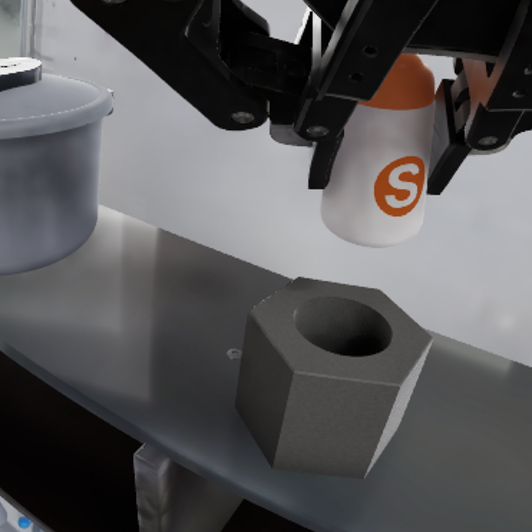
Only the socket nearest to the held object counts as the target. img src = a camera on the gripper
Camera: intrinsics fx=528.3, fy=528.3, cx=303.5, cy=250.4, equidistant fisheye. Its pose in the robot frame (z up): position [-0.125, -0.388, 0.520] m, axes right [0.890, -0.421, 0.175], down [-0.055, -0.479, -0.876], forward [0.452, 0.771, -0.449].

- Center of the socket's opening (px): (343, 324)
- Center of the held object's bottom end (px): (370, 221)
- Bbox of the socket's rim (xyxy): [293, 296, 392, 356]
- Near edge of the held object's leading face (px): (364, 249)
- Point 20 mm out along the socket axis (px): (356, 276)
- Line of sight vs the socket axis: 56°
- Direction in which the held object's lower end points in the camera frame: [-0.03, 0.79, 0.61]
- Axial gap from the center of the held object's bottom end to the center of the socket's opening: 37.4 mm
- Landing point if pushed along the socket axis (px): (347, 312)

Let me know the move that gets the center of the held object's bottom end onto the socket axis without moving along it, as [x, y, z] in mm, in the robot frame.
[-5.3, -6.6, 0.0]

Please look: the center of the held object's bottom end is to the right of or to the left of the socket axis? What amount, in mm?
0.2 mm right

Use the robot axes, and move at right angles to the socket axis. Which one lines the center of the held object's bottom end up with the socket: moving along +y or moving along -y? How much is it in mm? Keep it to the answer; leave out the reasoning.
6.6 mm -y

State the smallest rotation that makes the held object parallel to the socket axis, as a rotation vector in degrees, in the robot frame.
[-6, 12, 0]

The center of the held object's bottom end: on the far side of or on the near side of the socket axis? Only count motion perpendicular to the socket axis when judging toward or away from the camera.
Far side

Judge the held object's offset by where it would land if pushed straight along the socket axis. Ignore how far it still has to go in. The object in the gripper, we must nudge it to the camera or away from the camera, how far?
To the camera, 8.5 mm.

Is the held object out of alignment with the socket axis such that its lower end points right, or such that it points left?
Right

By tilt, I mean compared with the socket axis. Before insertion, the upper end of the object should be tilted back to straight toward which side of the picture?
Right

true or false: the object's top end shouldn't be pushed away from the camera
false

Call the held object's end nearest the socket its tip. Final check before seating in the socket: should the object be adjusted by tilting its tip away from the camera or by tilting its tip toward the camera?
It should be adjusted by tilting its tip 12° toward the camera.
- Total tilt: 13°
